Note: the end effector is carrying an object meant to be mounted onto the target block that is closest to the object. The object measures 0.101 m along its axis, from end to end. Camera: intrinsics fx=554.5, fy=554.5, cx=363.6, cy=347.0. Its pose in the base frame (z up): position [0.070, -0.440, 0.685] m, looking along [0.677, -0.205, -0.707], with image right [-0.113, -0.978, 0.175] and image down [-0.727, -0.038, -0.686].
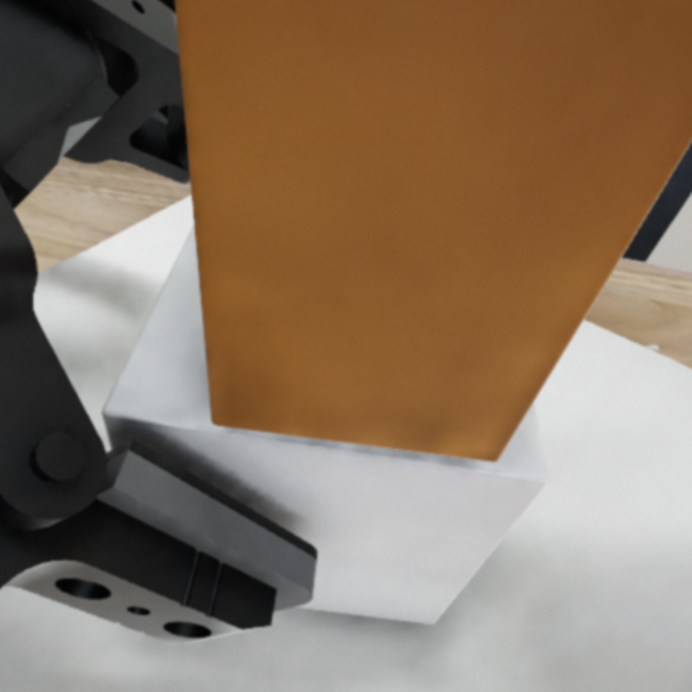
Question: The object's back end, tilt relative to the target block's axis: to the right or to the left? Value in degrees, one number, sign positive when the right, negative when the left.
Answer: -1
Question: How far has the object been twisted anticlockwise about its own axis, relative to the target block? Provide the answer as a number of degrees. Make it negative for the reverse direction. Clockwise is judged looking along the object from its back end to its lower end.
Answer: 0
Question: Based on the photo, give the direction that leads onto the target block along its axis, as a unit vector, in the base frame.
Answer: [0.00, 0.00, -1.00]
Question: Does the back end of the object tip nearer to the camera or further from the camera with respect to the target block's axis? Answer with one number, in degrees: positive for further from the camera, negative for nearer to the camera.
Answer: -1
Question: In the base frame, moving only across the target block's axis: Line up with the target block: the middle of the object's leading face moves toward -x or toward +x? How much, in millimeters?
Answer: +x, 9.5 mm
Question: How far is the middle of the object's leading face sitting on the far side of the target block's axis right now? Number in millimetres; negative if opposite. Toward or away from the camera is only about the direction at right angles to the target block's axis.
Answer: -9.0
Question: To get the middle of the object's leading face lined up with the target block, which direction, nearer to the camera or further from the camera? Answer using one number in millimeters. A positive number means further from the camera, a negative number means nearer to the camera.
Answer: +9.0
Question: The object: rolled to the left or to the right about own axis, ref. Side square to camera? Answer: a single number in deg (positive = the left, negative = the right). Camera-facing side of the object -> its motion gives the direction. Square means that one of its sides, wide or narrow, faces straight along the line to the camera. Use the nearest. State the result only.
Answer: -5
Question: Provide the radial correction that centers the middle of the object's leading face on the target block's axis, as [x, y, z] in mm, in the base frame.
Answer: [9.5, 0.7, 0.0]
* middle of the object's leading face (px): [367, 305]
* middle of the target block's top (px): [350, 301]
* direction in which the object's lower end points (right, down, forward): [-0.15, 0.68, 0.72]
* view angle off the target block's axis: 49°
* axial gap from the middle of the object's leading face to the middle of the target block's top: 7.5 mm
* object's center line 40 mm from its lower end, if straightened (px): [432, 39]
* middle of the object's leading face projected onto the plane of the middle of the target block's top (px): [359, 338]
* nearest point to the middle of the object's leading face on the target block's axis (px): [357, 268]
